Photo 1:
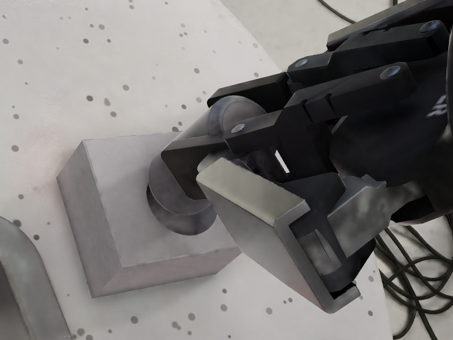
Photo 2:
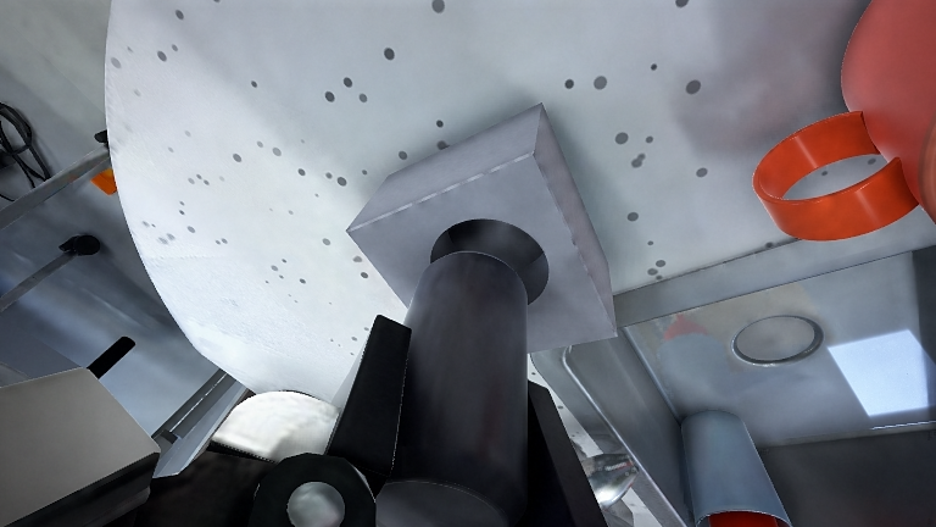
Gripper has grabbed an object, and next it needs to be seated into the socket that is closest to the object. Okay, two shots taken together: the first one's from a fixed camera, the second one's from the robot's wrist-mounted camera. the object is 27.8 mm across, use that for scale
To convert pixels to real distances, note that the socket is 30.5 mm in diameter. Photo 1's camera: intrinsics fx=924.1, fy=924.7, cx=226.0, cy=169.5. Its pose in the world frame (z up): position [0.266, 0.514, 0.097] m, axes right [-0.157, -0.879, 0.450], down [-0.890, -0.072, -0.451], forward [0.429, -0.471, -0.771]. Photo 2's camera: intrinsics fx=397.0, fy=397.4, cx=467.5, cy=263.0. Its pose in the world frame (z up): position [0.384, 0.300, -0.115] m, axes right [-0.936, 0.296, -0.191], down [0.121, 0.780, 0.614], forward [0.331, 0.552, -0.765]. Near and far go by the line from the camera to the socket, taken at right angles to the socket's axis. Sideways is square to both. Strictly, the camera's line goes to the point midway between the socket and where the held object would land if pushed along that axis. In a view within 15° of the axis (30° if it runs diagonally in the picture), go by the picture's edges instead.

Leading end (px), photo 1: (176, 185)
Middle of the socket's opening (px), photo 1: (182, 199)
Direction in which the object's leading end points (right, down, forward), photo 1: [-0.49, 0.37, 0.79]
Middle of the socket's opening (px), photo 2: (488, 269)
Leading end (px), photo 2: (473, 288)
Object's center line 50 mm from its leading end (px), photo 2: (437, 487)
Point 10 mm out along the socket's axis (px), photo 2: (481, 296)
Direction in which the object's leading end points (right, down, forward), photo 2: [0.12, -0.57, 0.81]
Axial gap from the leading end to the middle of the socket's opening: 2.8 mm
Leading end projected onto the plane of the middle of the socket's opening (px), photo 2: (475, 281)
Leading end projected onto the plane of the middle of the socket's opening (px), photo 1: (173, 188)
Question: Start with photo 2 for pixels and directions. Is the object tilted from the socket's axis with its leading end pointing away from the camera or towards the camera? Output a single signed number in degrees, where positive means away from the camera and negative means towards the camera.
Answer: 4
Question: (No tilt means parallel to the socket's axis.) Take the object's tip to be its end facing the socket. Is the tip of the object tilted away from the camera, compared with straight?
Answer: Yes
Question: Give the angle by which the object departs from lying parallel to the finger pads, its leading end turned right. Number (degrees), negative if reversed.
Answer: 2
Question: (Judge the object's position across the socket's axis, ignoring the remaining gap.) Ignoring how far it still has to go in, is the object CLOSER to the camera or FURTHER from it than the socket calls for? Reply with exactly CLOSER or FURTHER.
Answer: FURTHER
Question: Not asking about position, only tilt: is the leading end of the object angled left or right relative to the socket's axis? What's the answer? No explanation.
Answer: Left
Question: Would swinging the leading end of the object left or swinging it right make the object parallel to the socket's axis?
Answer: Right
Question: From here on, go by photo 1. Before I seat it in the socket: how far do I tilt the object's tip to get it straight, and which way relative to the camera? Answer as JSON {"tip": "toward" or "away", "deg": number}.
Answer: {"tip": "toward", "deg": 2}
